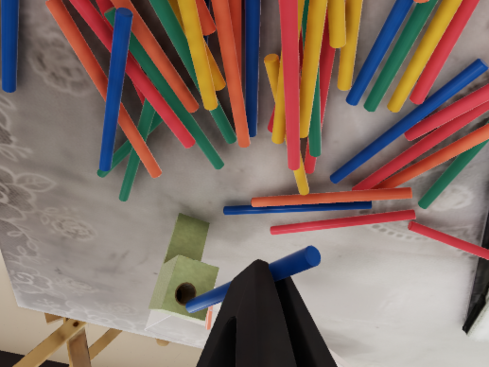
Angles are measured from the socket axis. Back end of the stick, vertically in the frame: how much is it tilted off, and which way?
8.1°, up
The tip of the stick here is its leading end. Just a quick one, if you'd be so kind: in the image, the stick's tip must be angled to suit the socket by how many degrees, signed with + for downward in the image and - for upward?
-8.1°
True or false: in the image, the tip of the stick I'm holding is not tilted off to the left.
False
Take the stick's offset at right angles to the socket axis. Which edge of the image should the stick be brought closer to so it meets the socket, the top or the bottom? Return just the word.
top
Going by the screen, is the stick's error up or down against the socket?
The error is down on the screen.
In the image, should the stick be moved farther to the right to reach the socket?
No
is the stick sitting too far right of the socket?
yes
